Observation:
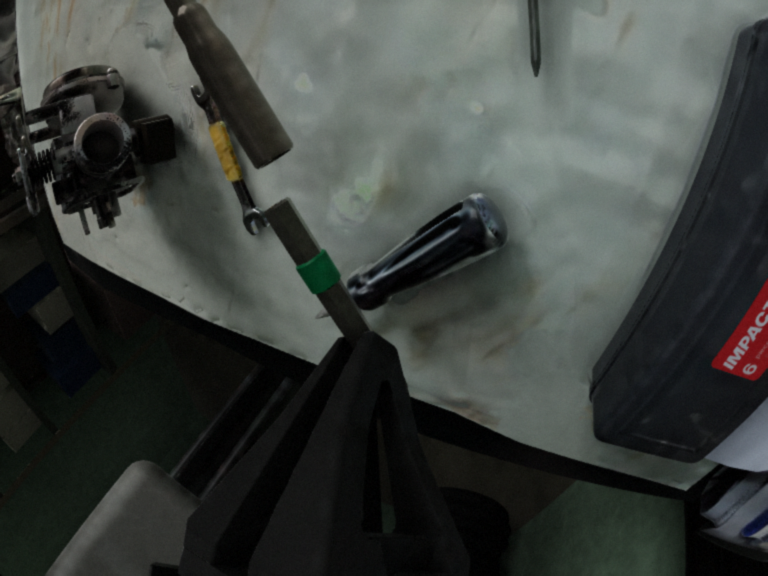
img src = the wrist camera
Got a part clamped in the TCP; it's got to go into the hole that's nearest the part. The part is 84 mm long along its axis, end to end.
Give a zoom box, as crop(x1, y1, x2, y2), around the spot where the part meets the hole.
crop(180, 130, 370, 320)
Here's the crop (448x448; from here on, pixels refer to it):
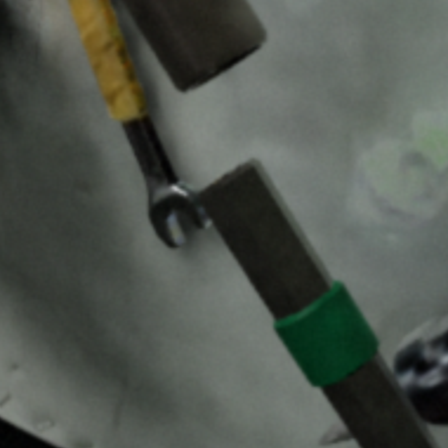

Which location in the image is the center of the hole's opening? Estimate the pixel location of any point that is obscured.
(226, 66)

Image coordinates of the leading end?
(225, 174)

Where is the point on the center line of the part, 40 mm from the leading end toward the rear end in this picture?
(393, 435)

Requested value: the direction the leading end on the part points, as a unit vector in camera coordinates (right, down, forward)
[-0.48, -0.80, -0.36]

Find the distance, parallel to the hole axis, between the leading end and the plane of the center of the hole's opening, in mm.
11 mm

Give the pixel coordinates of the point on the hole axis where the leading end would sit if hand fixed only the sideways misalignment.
(274, 144)

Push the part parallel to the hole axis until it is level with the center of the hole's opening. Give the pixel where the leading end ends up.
(178, 100)

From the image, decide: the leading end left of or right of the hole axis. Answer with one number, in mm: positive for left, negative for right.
7

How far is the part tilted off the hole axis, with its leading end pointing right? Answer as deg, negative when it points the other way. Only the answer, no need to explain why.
1

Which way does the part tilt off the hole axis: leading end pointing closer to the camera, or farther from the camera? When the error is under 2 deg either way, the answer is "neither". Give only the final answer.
neither

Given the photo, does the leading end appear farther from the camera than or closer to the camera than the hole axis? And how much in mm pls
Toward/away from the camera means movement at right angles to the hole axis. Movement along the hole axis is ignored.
Hard to tell from this view: somewhere between 3 mm closer and 12 mm farther. A closer look or another angle would help.
